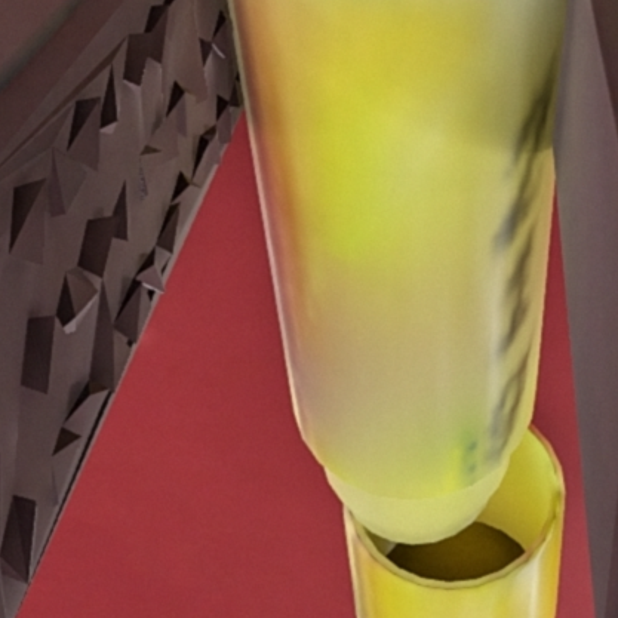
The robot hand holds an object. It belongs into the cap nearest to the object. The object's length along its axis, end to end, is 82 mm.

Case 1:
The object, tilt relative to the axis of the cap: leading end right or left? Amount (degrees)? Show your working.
Leading end at (417, 468)
50 mm back along its center line: (407, 163)
If it were straight, that would be at (398, 129)
The difference has a component of 7.9 px right
At about 12.14 px/mm, that's 7.9 / 12.14 = 0.7 mm
Its tail end leans asin(0.7 / 50) = 1° that way, so its leading end points left
Final answer: 1° left
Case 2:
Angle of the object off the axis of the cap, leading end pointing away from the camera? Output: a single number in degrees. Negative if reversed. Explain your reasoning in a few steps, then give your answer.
If it were straight, the object would be seen about 33° from end-on
It's seen about 28° from end-on
Its tail end leans 33 - 28 = 5° towards the camera, so its leading end points away from the camera
Final answer: 5
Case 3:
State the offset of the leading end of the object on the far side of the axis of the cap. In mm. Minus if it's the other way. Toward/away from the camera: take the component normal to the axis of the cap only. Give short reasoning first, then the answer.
Leading end at (417, 468), cap at (454, 489)
Gap along the axis ≈ 1.2 mm
Pushed straight in, it lands at (418, 474)
Its miss has a component of 17.5 px away from the camera
Scale that way ≈ 8.11 px/mm
Offset = 17.5 / 8.11 = 2.2 mm
Final answer: 2.2
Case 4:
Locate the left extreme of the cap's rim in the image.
(355, 496)
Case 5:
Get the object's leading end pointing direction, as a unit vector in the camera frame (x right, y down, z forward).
[-0.03, 0.72, 0.70]
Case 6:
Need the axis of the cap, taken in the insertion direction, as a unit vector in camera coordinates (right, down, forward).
[-0.01, 0.77, 0.64]
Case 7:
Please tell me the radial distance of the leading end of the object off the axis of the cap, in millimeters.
4.4
